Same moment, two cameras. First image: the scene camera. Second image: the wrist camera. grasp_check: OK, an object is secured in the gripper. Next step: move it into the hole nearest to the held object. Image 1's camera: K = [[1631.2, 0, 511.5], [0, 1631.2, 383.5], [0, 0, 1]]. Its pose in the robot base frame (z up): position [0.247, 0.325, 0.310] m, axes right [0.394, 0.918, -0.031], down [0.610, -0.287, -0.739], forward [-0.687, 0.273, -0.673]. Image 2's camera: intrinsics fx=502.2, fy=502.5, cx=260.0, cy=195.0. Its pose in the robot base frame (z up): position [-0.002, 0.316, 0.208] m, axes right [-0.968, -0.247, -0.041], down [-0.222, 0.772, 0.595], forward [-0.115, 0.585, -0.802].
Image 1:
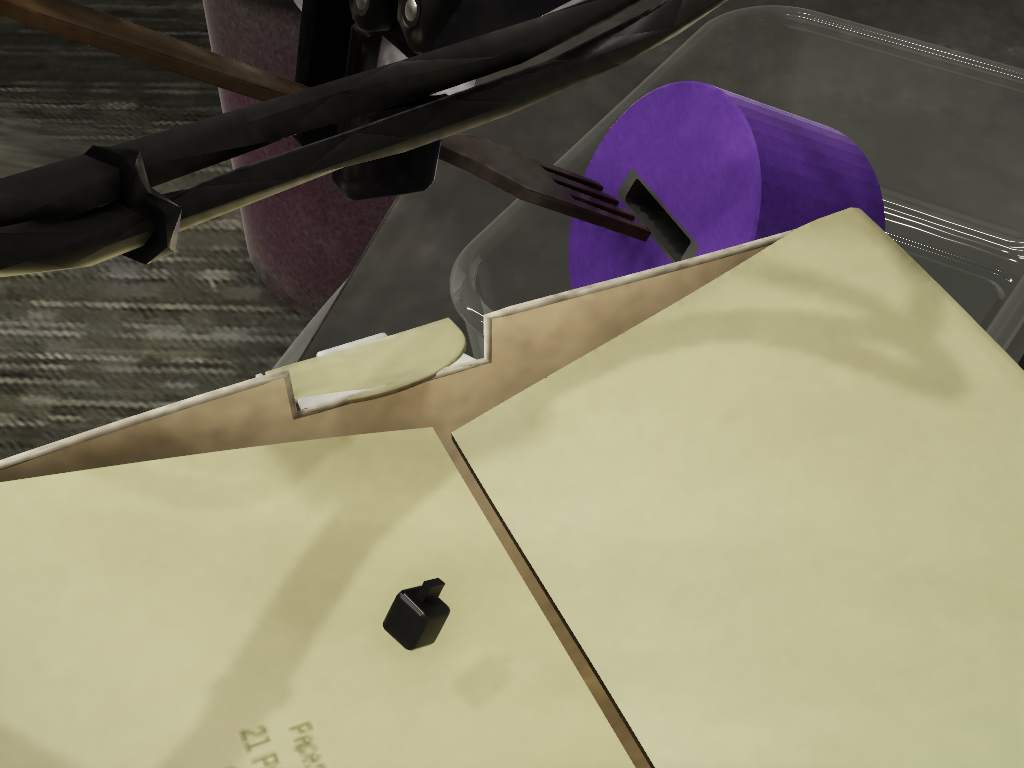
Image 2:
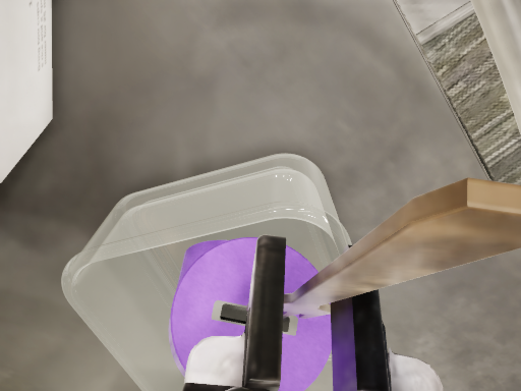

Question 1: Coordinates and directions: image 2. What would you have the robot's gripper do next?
Tilt the object's tail end 5° right and 4° up in the image, pivoting on its leading end. Turn it 3° clockwise, as seen from its tail end. Move the object 7.9 mm left and 2.3 mm down in the image. Then slide it straight in.

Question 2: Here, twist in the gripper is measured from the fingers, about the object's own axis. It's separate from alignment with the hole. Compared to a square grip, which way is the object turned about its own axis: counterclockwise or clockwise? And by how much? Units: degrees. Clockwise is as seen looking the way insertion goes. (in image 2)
clockwise, 1°

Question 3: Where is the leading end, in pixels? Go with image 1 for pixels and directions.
(621, 211)

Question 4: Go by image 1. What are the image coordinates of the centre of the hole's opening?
(656, 219)

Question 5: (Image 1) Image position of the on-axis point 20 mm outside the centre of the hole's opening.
(593, 202)

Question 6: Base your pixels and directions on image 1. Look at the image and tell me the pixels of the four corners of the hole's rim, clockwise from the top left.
(636, 177), (691, 241), (677, 263), (623, 199)

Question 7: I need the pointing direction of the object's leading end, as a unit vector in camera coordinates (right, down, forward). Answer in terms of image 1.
[0.72, 0.17, 0.67]

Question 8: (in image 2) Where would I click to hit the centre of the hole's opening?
(255, 317)

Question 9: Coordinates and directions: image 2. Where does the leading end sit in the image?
(276, 311)

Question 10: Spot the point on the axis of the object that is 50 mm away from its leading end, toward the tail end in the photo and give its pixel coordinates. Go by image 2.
(297, 301)

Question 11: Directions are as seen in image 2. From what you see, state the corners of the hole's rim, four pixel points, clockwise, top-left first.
(222, 303), (290, 316), (288, 332), (219, 319)

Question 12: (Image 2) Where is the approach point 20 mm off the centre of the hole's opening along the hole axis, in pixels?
(265, 311)

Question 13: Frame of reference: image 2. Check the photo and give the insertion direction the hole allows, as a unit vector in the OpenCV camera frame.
[-0.19, 0.34, 0.92]

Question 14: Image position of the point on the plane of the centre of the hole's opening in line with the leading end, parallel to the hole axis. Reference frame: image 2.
(274, 312)

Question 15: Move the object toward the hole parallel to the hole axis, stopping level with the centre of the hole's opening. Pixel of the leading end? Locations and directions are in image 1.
(635, 215)

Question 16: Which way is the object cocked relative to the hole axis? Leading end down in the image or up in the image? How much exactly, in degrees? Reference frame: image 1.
down, 3°

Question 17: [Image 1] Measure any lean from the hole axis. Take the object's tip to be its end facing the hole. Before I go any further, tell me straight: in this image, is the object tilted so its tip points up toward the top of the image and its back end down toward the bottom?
No

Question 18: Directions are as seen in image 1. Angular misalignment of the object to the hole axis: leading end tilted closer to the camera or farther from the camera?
farther

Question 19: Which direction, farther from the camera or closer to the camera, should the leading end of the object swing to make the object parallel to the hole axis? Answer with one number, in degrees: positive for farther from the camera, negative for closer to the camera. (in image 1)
-6
